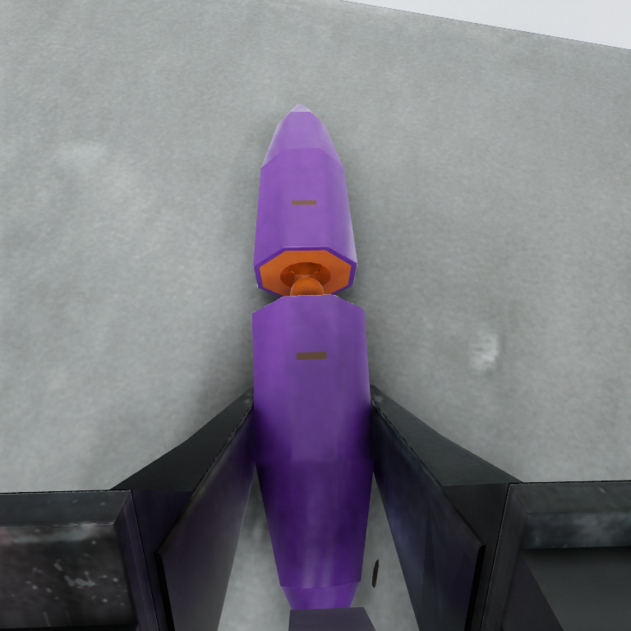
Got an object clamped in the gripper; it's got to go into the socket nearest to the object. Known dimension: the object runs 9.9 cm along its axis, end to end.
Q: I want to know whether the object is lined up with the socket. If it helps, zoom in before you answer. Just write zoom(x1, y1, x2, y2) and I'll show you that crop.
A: zoom(210, 240, 390, 420)
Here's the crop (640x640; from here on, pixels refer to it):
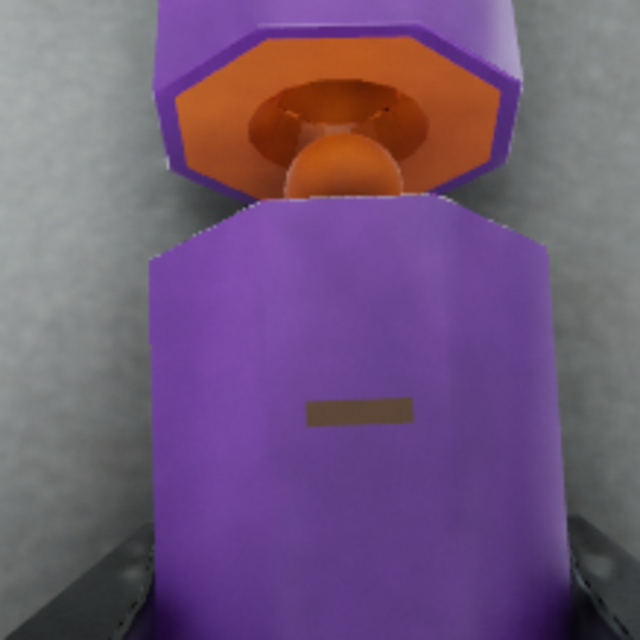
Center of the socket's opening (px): (338,129)
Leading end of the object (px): (342,141)
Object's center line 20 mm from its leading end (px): (350,337)
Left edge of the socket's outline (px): (251,131)
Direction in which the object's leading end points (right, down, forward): [-0.05, -0.90, 0.43]
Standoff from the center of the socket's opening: 2.5 mm
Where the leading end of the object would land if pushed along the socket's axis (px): (341,118)
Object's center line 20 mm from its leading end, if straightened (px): (348,336)
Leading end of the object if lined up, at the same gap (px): (339,151)
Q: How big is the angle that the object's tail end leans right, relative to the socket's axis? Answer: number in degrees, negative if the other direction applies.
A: 1
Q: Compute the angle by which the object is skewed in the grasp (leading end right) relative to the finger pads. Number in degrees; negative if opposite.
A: -1
